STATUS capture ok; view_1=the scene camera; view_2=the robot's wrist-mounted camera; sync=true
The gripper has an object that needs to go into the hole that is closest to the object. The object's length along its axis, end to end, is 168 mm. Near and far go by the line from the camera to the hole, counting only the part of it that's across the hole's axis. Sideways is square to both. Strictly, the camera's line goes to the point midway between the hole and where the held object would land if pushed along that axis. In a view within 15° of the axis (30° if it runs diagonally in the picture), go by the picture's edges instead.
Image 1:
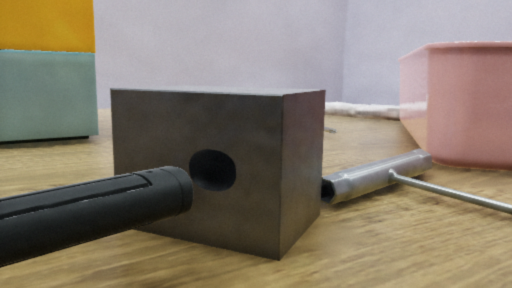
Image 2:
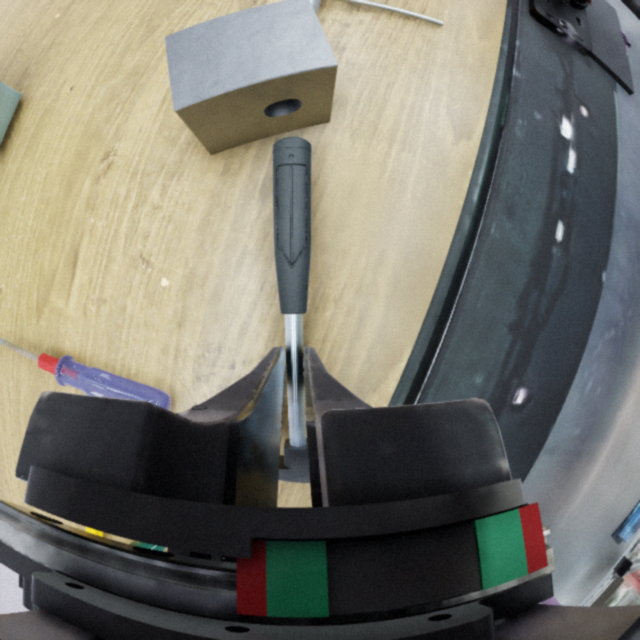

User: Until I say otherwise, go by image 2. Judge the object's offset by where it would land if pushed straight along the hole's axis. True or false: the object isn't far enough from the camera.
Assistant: False
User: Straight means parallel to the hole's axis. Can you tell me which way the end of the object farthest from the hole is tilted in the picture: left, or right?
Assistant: Left
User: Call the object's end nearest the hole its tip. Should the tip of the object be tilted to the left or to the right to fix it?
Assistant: The tip should be tilted to the left.
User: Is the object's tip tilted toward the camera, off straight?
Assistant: No.
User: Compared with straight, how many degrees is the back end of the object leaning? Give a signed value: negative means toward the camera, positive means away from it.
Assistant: -2.4°
